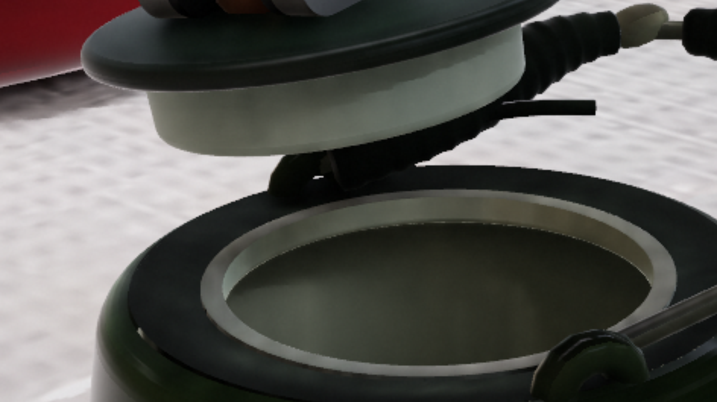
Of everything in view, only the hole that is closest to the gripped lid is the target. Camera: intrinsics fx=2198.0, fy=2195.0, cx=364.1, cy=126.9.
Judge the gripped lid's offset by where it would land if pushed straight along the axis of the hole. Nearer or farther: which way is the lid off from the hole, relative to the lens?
Farther
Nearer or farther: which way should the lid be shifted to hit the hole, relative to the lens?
Nearer
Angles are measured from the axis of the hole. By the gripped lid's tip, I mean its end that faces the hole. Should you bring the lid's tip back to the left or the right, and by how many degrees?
The left, 7°
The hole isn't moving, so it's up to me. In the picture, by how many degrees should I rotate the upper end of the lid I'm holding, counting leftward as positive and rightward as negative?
-7°
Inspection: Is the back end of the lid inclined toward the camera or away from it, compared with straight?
The back end is inclined 4° away from the camera.
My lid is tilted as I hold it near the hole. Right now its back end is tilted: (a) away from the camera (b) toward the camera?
a
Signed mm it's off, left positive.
11.2 mm
